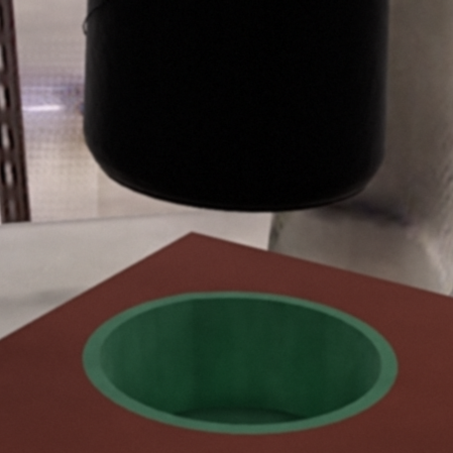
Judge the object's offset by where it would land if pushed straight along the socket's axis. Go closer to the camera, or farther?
Closer.
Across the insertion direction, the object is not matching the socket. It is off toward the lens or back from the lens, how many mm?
Back from the lens, 2 mm.
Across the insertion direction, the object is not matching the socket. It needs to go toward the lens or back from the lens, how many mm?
Toward the lens, 2 mm.
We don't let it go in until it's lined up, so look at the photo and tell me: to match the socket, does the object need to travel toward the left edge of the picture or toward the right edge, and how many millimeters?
Toward the right edge, 1 mm
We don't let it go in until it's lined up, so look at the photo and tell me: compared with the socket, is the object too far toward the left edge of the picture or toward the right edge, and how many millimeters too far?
Toward the left edge, 1 mm
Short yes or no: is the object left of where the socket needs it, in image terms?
Yes
